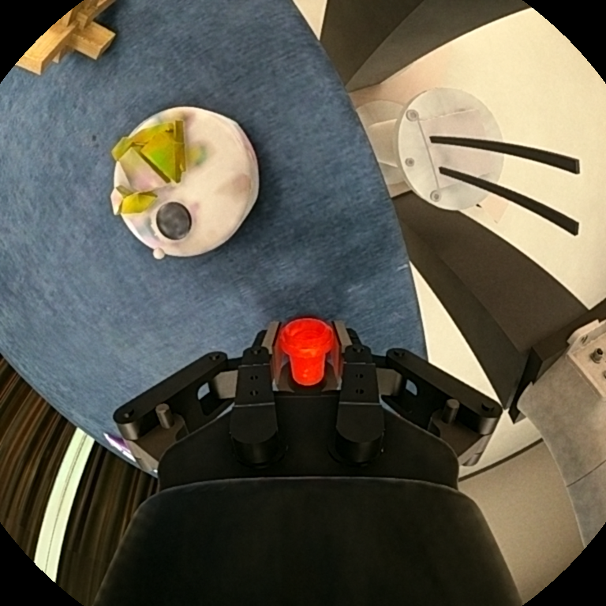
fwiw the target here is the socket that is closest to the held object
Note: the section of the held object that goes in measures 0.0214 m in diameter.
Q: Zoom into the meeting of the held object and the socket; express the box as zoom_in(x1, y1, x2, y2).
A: zoom_in(250, 300, 380, 430)
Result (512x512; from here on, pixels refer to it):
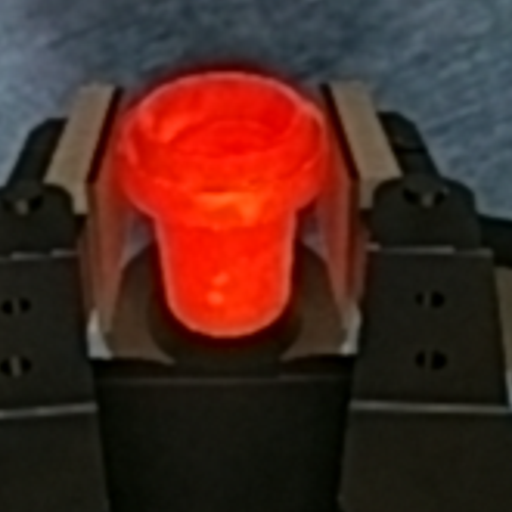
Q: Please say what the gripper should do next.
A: Tilt the held object's rear end 11° towards the camera, pivoting on its leading end. Then guide it straight in.
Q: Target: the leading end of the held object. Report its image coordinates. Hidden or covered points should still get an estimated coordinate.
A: (228, 301)
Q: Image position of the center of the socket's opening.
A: (225, 311)
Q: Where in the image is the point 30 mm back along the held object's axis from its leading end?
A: (222, 145)
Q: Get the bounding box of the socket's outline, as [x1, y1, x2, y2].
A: [146, 252, 304, 376]
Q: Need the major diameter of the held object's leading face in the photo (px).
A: 116 px
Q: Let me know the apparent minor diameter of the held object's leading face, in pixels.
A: 74 px
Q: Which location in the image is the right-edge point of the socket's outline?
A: (304, 308)
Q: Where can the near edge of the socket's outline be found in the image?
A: (227, 376)
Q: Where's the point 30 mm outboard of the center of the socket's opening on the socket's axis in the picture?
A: (220, 182)
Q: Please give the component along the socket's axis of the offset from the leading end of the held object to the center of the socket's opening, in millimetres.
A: 2 mm
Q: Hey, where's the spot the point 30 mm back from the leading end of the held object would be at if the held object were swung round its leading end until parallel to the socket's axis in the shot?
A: (223, 169)
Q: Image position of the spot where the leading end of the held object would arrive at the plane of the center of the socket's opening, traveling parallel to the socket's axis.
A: (228, 309)
